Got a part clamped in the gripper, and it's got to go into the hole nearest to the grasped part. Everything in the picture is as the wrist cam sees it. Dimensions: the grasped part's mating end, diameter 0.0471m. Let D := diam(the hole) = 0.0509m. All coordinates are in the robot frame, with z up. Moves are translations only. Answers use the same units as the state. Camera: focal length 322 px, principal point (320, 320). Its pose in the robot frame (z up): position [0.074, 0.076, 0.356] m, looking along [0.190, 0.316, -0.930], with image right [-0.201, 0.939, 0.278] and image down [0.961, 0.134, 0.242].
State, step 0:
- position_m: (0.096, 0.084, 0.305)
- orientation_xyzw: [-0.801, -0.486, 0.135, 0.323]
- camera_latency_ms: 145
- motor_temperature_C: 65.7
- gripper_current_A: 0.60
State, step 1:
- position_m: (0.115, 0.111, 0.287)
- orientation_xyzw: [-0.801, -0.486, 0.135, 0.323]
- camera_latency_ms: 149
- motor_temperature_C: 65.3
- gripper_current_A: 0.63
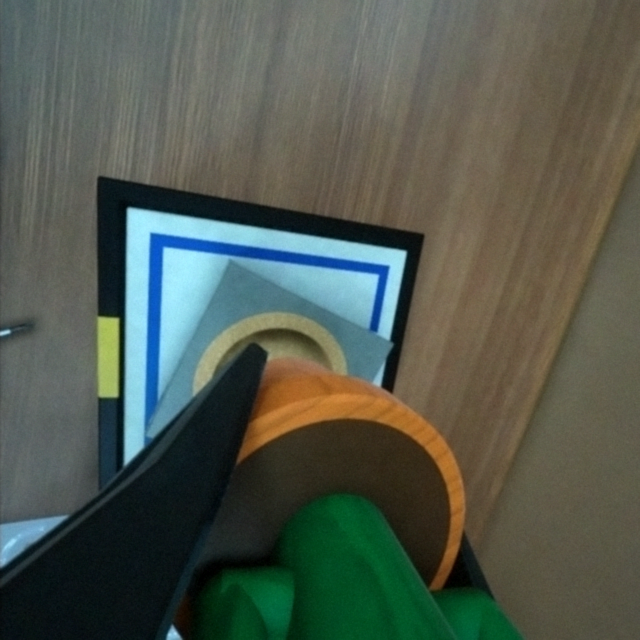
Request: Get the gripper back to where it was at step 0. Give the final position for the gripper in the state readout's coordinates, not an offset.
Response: (0.096, 0.084, 0.305)

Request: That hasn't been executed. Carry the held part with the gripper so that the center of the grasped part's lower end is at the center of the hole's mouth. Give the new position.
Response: (0.114, 0.110, 0.265)
